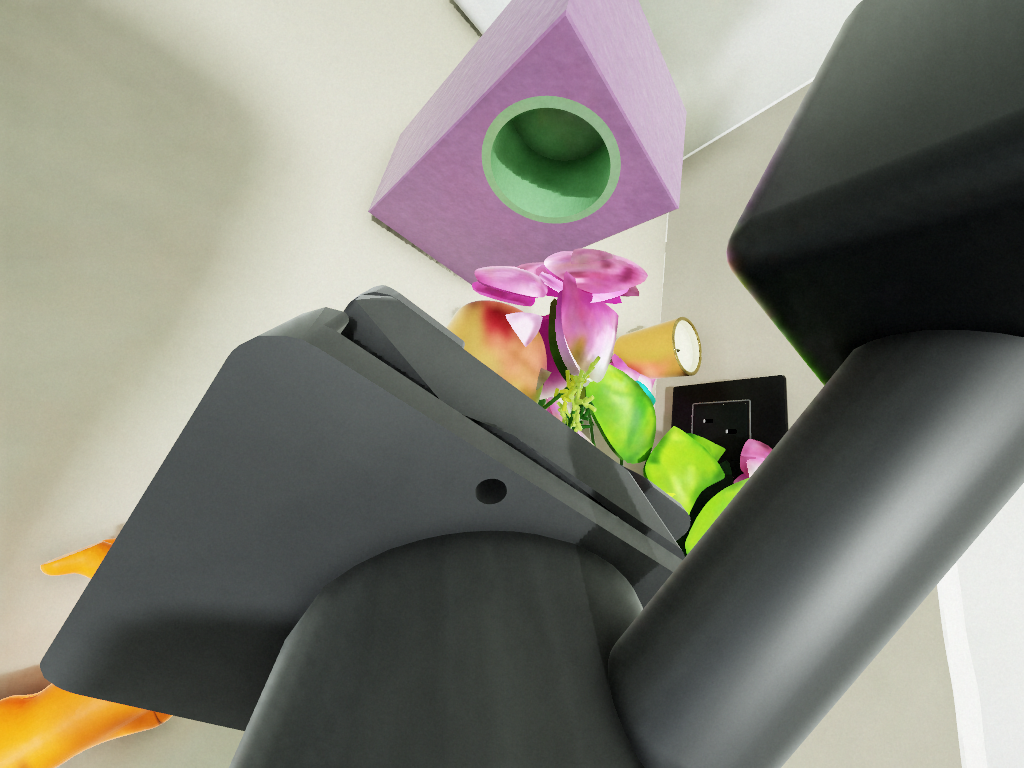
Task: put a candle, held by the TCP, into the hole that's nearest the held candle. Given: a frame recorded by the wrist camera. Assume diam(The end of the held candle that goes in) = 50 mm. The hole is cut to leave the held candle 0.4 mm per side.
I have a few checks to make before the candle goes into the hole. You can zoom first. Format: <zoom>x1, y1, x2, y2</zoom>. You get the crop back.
<zoom>350, 0, 740, 390</zoom>
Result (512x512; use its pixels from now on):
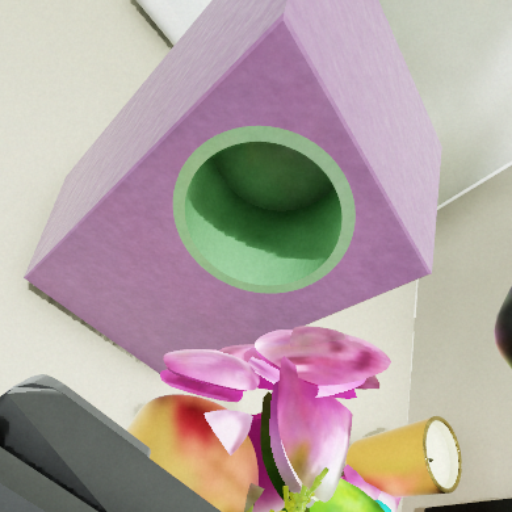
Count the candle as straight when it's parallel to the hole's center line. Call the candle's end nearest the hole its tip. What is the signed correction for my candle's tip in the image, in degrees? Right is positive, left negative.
-9°
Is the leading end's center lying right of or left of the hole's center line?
Left
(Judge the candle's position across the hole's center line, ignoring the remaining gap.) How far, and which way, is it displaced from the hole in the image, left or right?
3 mm left
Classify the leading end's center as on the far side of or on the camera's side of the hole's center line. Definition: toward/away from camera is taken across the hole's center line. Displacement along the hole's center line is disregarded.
Far side
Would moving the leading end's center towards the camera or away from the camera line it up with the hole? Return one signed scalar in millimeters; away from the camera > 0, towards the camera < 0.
-31
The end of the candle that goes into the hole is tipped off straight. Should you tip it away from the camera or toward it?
toward
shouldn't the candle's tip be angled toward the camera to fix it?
yes
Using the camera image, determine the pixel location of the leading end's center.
(200, 444)
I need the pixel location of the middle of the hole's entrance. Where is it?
(261, 224)
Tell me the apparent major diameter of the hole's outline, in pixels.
159 px
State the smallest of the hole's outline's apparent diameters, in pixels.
141 px
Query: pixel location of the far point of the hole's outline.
(247, 282)
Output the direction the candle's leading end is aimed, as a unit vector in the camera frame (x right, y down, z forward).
[0.32, -0.78, 0.53]
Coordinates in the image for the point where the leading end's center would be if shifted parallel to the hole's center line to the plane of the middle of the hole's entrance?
(237, 290)
